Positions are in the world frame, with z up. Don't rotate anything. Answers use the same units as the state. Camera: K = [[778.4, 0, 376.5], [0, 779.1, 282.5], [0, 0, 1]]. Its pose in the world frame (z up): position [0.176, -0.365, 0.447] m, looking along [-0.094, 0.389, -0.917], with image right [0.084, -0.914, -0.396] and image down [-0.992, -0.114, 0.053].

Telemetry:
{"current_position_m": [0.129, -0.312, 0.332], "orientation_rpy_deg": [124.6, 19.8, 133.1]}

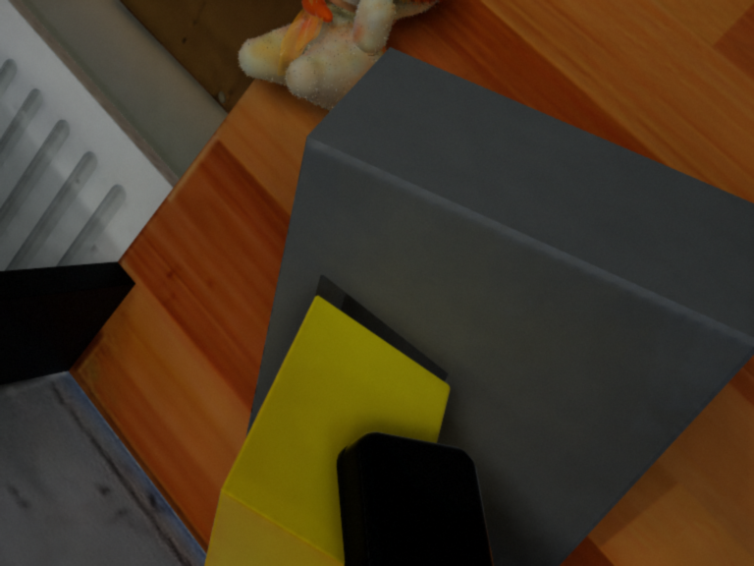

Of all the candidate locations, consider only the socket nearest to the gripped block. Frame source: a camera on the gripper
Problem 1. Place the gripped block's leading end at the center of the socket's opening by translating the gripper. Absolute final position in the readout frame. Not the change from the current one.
[0.131, -0.310, 0.326]
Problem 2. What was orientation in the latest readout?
[124.6, 19.8, 133.1]
